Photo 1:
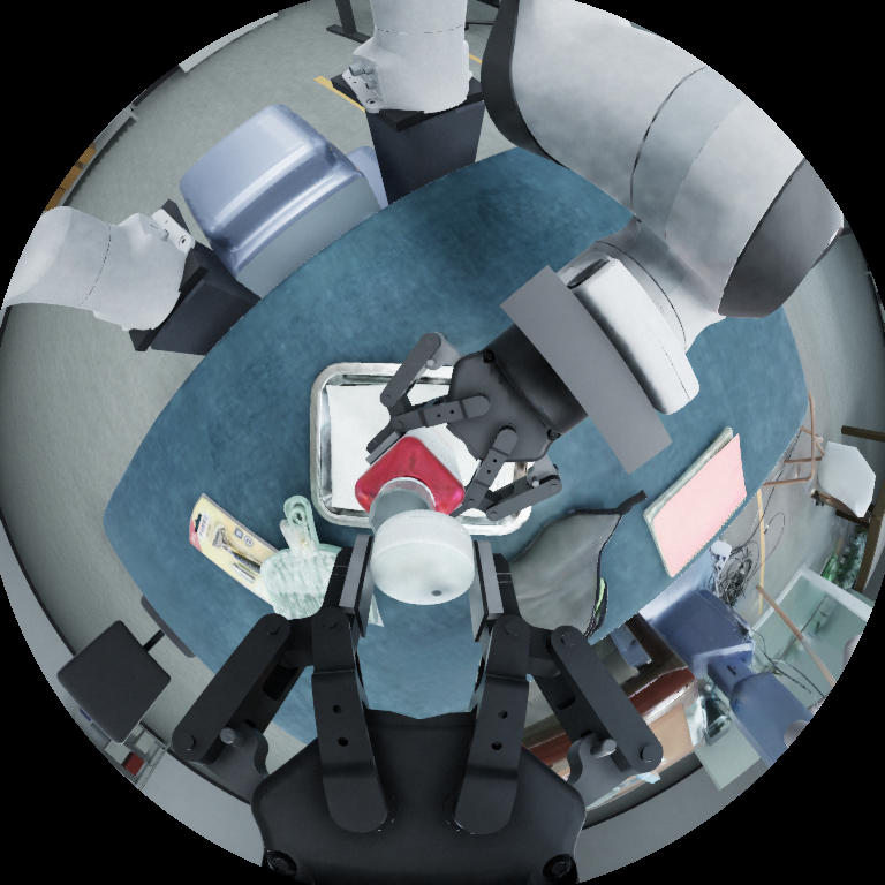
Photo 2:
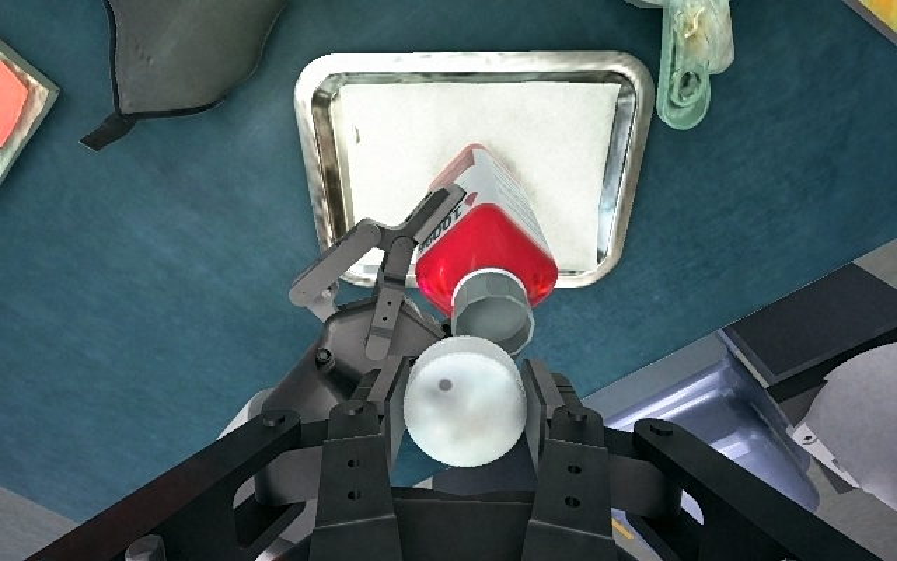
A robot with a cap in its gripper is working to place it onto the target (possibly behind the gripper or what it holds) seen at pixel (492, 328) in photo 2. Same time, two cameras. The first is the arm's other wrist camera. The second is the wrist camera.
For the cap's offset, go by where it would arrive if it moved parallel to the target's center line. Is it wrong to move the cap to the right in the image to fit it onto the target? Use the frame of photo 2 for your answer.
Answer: No
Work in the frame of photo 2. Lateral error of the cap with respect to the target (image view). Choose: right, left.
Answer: Left
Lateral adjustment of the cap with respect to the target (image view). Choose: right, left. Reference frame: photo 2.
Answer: Right
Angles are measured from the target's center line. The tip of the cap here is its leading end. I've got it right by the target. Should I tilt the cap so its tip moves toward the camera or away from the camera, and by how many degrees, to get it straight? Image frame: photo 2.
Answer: Tip toward the camera, 20°
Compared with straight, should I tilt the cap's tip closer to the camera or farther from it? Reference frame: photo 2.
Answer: Closer to the camera.
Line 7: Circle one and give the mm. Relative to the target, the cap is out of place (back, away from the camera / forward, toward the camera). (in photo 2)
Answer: Back, away from the camera, 1.6 mm
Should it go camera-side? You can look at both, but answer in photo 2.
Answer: Yes.
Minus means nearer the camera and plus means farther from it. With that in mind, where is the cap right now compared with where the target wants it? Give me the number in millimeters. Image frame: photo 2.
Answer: +1.6 mm
